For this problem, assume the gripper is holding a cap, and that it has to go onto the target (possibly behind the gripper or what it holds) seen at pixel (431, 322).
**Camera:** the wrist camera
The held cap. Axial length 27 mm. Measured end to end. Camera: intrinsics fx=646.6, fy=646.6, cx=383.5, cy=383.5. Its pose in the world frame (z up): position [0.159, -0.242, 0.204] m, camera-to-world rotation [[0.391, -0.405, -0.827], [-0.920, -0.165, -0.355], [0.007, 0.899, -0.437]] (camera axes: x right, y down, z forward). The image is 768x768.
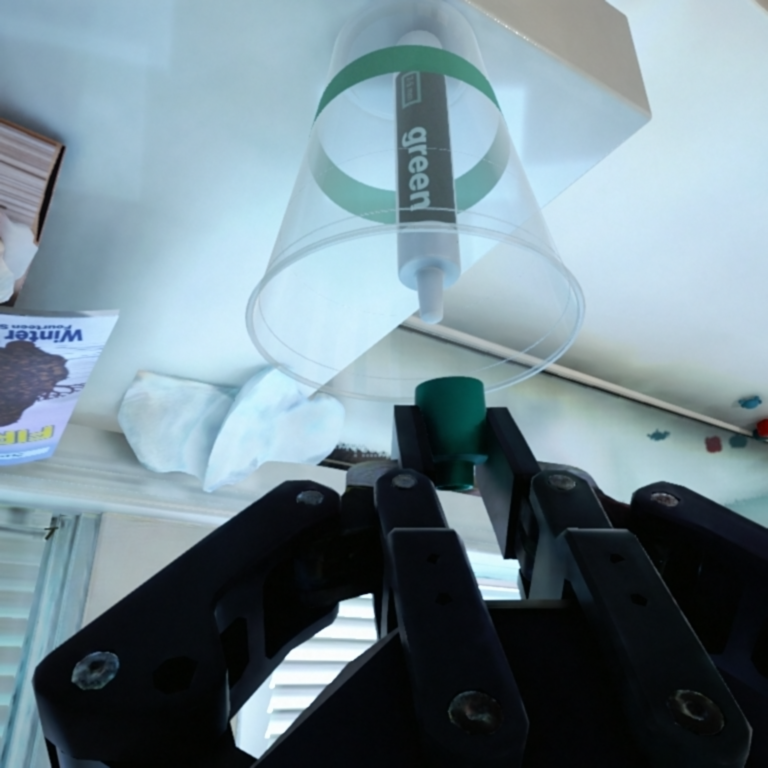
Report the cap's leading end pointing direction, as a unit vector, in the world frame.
[0.12, 0.05, -0.99]
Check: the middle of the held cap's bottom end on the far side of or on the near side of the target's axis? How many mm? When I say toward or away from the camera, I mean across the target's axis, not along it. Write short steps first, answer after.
Leading end at (448, 385), target at (431, 322)
Gap along the axis ≈ 17.2 mm
Pushed straight on, it lands at (445, 329)
Its miss has a component of 8.0 px to the far side
Scale that way ≈ 1.88 px/mm
Offset = 8.0 / 1.88 = 4.3 mm
Answer: 4.3 mm to the far side
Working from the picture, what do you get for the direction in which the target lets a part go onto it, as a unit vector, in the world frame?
[0.00, 0.00, -1.00]
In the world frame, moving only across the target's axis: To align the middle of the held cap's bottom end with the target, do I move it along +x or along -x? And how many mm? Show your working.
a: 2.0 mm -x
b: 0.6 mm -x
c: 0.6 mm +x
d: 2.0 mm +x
Move right ≈ -3.7 mm, along [0.48, -0.88, 0.00]
Move to the far side ≈ -4.3 mm, along [-0.88, -0.48, 0.00]
x: -3.7 × 0.48 + -4.3 × -0.88 = 2.0 mm
Answer: d
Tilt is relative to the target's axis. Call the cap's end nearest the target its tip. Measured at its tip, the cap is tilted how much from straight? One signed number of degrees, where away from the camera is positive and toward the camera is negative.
-7°
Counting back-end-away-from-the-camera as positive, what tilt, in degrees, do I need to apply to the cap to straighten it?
-7 degrees
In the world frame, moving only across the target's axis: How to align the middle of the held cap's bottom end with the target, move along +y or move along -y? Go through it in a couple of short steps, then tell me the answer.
Move right ≈ -3.7 mm, along [0.48, -0.88, 0.00]
Move to the far side ≈ -4.3 mm, along [-0.88, -0.48, 0.00]
y: -3.7 × -0.88 + -4.3 × -0.48 = 5.3 mm
Answer: +y
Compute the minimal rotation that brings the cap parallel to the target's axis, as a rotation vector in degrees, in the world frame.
[-3, 7, 0]
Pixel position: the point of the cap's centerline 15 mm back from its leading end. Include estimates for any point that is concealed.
(450, 440)
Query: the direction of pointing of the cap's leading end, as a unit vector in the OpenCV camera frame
[-0.01, -0.95, 0.32]
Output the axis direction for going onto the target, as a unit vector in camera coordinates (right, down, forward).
[-0.01, -0.90, 0.44]
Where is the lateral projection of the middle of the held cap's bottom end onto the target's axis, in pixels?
(434, 379)
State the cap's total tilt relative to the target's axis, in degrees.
7
